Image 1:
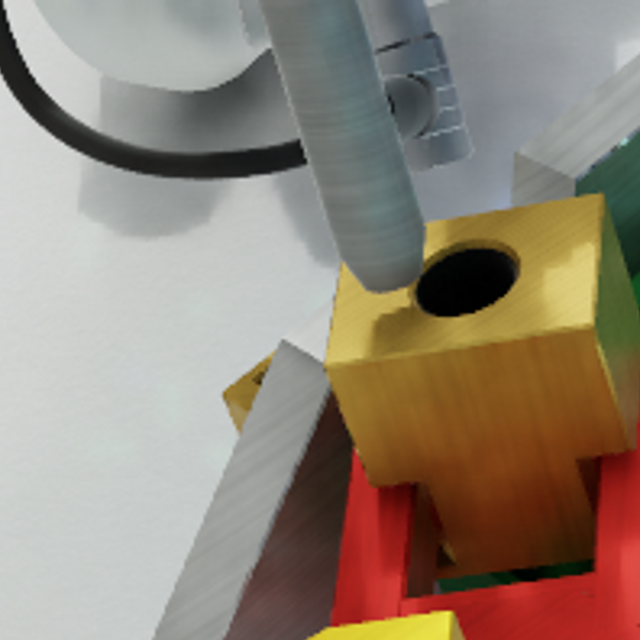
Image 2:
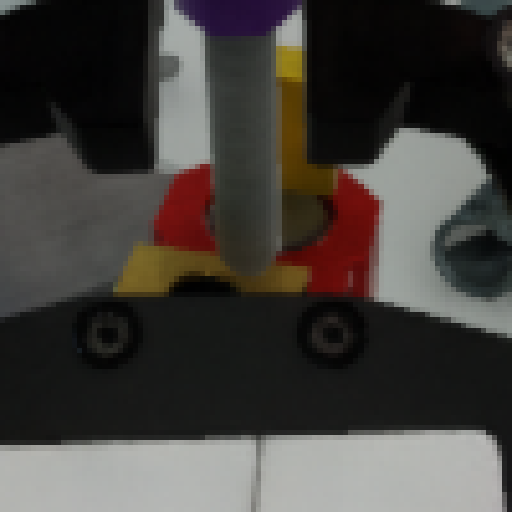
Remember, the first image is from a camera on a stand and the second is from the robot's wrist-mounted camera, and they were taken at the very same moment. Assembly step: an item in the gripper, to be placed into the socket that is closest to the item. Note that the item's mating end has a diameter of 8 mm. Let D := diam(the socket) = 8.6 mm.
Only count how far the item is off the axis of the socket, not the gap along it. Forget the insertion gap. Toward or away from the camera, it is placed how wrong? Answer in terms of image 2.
Too far away from the camera

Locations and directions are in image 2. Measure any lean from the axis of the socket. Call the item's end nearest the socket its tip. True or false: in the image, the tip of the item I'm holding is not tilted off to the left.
True

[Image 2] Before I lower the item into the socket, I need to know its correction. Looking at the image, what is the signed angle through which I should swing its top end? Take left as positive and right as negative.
-1.7°

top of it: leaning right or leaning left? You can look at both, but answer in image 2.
left

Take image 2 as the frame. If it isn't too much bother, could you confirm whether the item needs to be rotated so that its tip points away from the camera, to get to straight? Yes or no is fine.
No

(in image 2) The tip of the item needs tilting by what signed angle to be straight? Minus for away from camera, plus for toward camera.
+20.2°

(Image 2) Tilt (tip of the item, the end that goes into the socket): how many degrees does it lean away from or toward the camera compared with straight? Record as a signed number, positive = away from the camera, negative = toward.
20.2°

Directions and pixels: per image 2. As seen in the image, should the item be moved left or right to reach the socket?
Left

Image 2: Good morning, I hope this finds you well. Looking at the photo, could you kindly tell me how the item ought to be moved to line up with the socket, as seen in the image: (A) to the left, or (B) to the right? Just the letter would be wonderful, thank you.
A
